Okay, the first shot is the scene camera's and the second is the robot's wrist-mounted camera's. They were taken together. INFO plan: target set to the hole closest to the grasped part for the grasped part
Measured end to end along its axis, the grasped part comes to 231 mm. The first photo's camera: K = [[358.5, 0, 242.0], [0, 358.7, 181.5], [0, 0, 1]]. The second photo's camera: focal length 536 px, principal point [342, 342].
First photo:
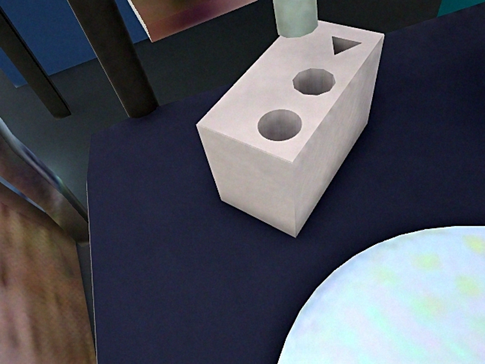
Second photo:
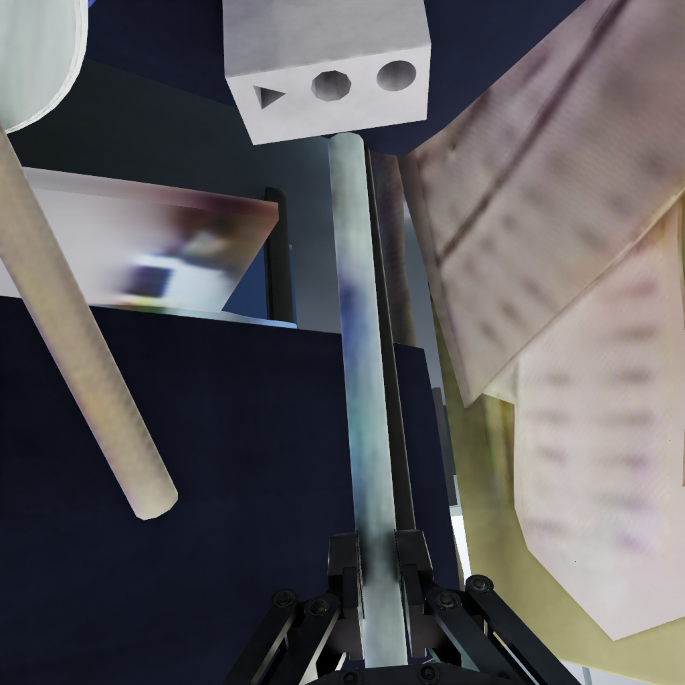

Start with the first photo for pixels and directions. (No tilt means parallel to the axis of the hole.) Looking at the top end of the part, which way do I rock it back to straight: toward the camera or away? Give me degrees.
Toward the camera, 4.5°
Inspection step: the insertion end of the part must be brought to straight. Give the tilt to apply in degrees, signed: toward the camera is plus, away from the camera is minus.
-4.5°
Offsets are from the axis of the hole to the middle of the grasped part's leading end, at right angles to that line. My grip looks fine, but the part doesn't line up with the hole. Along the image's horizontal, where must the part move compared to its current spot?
To the right of it.
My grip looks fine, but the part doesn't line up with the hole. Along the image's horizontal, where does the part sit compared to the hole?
To the left of it.
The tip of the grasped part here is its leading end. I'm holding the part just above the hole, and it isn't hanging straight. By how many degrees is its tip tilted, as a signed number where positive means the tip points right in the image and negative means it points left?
4.9°
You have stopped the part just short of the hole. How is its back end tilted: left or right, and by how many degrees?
Left, 4.9°
